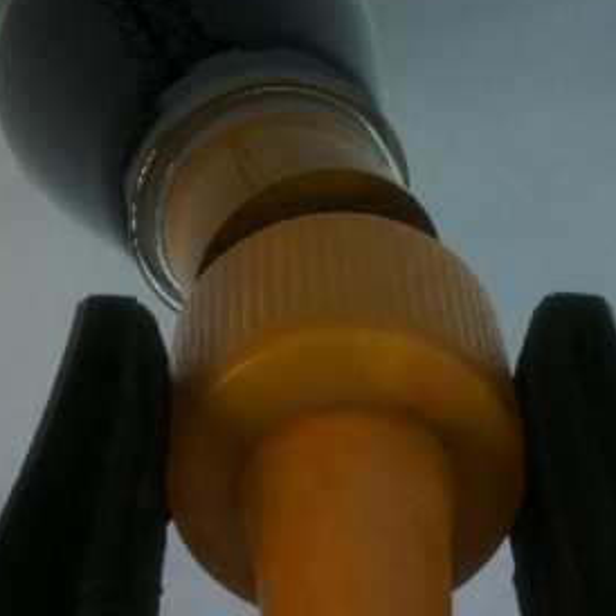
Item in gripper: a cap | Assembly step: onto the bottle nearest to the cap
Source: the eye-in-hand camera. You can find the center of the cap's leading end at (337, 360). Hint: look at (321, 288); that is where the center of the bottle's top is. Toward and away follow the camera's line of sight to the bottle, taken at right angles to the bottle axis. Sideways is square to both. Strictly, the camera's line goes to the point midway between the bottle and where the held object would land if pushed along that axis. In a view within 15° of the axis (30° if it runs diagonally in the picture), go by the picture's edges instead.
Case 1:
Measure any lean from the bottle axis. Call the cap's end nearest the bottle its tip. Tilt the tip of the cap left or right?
Left
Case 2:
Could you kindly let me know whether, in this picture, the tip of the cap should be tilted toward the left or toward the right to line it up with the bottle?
The tip should be tilted toward the left.
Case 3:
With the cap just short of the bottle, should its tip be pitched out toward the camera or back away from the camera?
Out toward the camera
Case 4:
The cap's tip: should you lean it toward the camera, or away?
toward
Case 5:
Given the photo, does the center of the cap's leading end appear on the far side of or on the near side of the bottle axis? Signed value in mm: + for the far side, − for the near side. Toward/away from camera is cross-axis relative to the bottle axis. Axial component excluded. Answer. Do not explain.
4.6
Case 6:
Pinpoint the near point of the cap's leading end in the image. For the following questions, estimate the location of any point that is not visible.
(262, 225)
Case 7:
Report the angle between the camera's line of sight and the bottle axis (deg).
33 deg
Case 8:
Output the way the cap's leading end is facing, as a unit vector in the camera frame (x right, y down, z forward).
[-0.04, -0.39, 0.92]
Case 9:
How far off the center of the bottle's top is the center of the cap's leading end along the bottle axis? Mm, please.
4.9 mm
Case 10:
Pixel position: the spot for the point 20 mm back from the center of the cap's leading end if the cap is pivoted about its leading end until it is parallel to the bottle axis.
(408, 485)
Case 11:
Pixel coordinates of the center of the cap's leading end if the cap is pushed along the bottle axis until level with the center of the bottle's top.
(322, 334)
